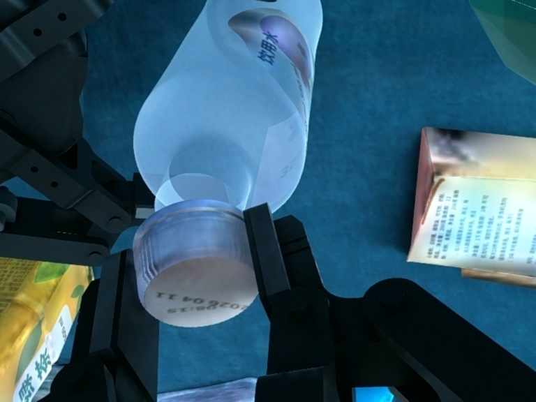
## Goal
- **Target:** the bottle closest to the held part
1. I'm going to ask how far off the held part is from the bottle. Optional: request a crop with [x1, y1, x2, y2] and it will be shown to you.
[60, 120, 280, 340]
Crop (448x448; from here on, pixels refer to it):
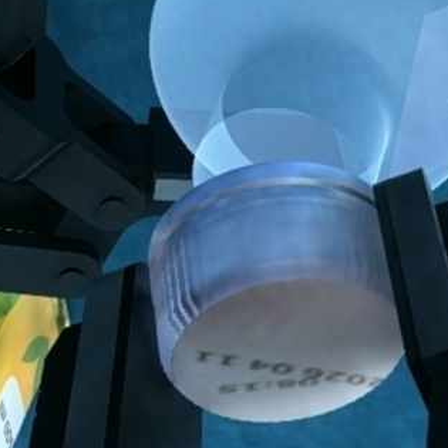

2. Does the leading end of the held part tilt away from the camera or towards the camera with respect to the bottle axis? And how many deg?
7 degrees towards

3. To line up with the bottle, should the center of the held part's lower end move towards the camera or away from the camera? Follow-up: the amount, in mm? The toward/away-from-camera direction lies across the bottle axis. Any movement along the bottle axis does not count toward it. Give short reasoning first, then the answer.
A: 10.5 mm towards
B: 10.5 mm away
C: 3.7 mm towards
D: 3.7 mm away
Leading end at (273,247), bottle at (281,186)
Gap along the axis ≈ 8.7 mm
Pushed straight on, it lands at (286,210)
Its miss has a component of 21.6 px away from the camera
Scale that way ≈ 5.84 px/mm
Offset = 21.6 / 5.84 = 3.7 mm
Answer: C

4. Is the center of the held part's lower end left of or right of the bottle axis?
right
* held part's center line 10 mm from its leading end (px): (283,305)
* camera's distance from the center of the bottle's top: 18.1 cm
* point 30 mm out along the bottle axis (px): (231,325)
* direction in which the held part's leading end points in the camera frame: [-0.20, -0.71, 0.68]
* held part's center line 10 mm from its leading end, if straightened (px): (257,293)
